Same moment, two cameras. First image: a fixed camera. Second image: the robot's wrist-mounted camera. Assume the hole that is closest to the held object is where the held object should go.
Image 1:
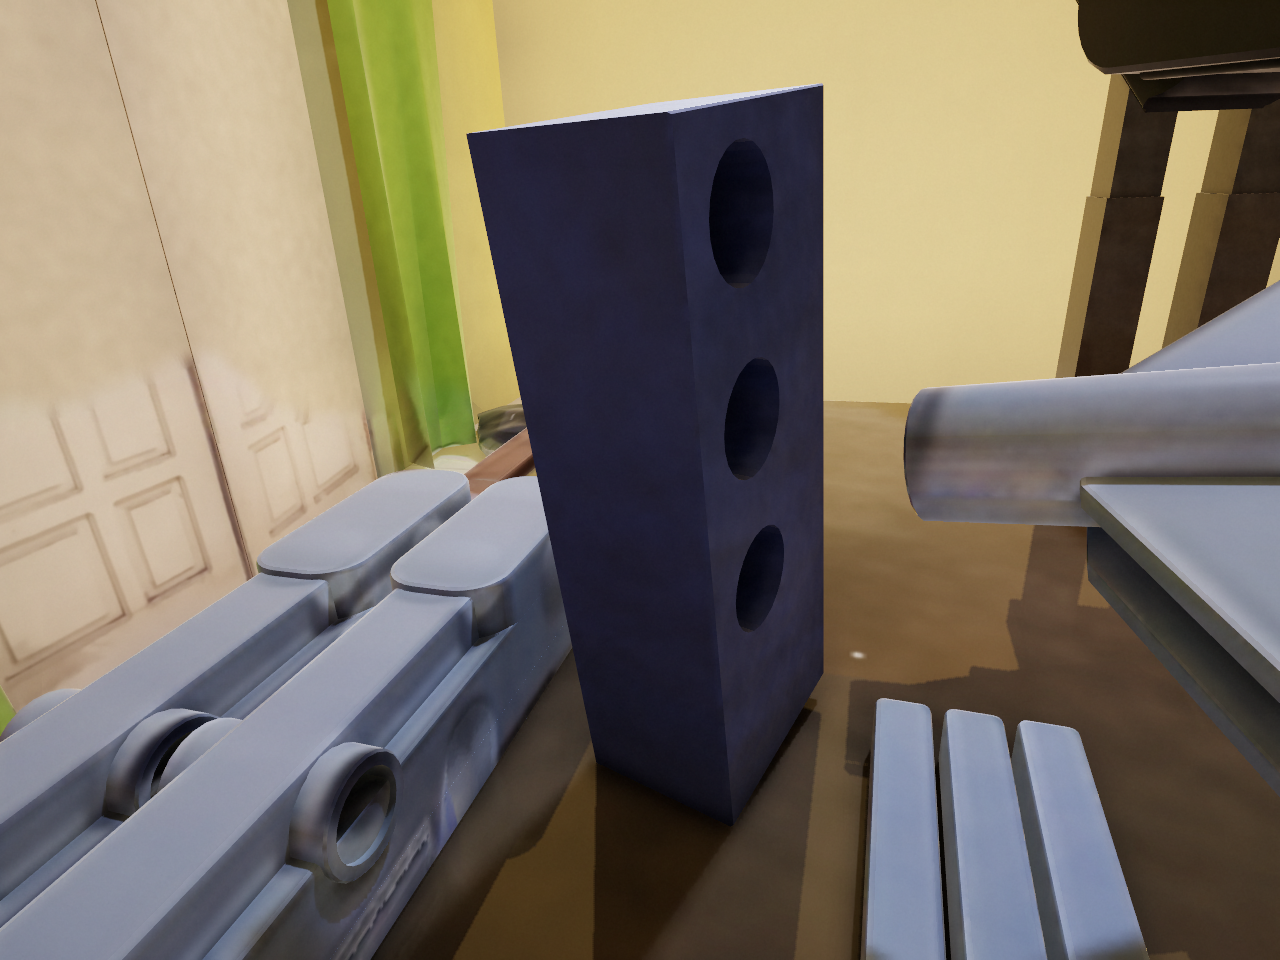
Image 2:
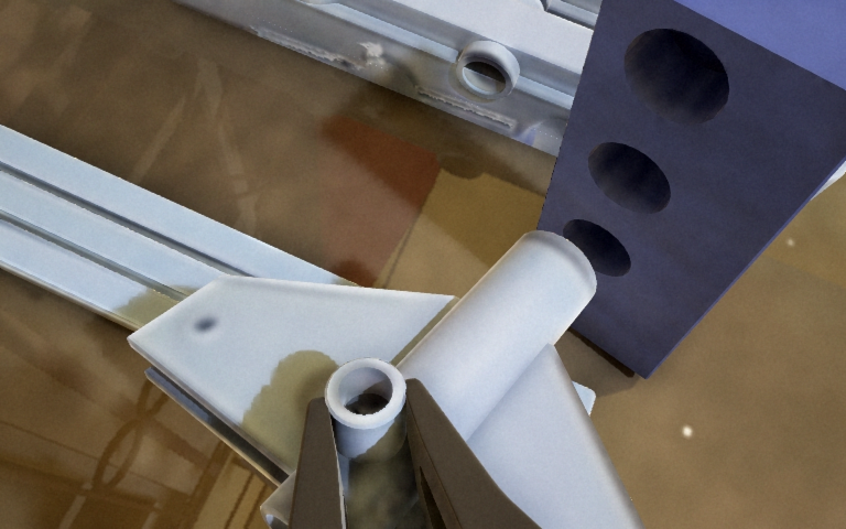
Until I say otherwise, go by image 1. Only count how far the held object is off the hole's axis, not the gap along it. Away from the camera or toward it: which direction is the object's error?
Away from the camera.
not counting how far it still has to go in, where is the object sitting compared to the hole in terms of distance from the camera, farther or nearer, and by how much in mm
farther, 0.8 mm
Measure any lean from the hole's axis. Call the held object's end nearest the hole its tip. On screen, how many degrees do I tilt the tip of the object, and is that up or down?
10°, up
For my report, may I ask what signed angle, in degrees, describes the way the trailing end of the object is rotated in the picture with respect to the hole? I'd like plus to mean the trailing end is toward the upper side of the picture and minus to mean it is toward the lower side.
+10°
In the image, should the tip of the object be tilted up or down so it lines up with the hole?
up
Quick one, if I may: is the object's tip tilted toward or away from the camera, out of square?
Away
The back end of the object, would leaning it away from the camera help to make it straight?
Yes
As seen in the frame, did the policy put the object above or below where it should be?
Below
